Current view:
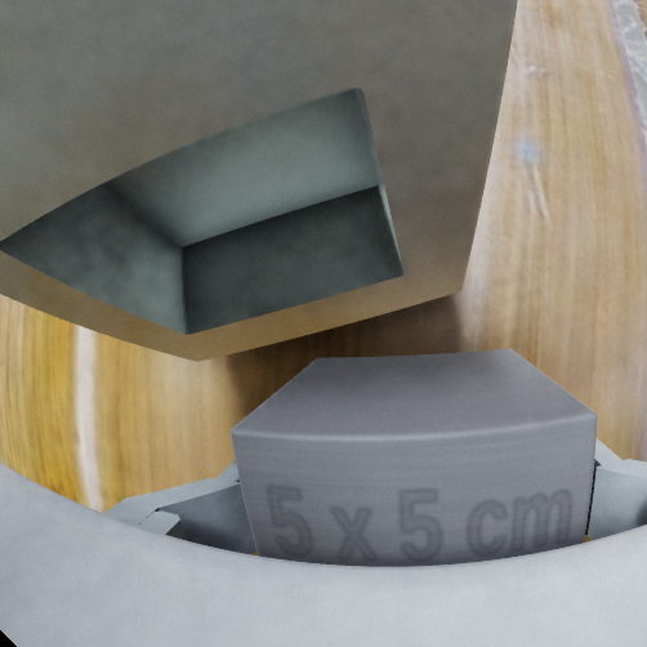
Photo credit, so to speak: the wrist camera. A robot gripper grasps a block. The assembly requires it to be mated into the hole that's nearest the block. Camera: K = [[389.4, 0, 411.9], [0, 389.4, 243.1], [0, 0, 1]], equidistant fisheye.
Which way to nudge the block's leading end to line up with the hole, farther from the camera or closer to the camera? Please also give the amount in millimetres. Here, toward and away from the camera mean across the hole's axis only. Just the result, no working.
closer, 17 mm
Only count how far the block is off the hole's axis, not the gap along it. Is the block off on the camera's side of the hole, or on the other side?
the other side
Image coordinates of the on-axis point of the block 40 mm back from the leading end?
(422, 539)
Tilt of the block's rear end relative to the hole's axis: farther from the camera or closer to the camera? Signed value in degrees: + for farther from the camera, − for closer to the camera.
22
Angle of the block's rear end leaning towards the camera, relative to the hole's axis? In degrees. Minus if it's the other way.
-22
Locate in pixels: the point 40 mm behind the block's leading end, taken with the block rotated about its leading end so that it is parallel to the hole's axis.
(469, 561)
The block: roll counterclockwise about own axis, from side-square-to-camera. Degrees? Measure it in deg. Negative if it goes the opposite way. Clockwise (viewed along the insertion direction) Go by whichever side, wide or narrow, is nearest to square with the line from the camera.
1
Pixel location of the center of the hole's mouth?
(228, 266)
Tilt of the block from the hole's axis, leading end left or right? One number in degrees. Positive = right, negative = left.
9
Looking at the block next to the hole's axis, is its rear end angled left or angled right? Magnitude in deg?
left, 9°
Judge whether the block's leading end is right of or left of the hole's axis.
right
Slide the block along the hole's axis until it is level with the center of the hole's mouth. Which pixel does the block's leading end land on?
(382, 272)
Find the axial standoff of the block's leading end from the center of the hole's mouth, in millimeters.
24 mm
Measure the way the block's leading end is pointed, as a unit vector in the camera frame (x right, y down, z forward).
[-0.05, -1.00, 0.08]
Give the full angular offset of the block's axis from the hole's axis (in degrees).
23°
